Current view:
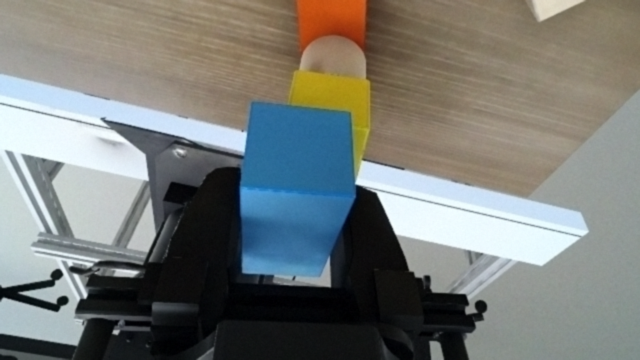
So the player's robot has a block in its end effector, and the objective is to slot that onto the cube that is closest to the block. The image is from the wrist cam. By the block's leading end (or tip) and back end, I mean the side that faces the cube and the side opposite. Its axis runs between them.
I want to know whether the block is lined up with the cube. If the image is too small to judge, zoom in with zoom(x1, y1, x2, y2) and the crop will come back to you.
zoom(160, 40, 400, 280)
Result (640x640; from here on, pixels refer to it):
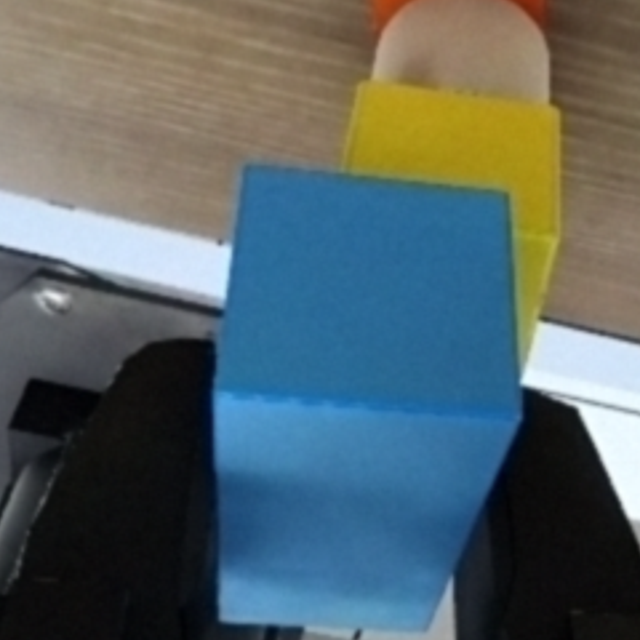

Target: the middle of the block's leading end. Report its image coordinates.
[354, 334]

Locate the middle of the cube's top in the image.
[434, 302]

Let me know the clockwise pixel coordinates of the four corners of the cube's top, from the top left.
[329, 204], [562, 234], [524, 387], [324, 362]

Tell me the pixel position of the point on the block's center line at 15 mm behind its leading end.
[350, 431]

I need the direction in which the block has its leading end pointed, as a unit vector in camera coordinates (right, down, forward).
[0.00, -0.84, 0.55]

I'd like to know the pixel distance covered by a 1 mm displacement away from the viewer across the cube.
5.2

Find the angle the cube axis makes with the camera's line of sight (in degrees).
45

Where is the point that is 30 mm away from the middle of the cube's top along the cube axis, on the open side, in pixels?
[414, 482]

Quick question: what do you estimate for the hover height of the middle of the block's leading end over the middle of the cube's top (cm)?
0.58

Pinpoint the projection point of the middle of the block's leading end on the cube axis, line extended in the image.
[431, 333]

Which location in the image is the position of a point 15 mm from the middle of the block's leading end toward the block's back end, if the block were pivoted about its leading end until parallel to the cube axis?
[339, 421]

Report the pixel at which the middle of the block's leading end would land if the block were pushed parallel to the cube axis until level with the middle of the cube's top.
[360, 304]

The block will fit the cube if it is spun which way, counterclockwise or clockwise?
counterclockwise

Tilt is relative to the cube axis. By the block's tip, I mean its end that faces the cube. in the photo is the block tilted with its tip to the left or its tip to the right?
left

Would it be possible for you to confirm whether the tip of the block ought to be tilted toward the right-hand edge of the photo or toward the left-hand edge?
It ought to be tilted toward the right-hand edge.

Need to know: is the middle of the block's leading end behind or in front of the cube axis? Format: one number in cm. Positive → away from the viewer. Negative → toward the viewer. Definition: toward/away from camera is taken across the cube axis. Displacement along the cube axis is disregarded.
0.24

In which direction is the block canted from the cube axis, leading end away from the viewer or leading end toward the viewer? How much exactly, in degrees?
8° toward

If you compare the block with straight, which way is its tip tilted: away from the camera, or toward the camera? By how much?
Toward the camera, 8 degrees
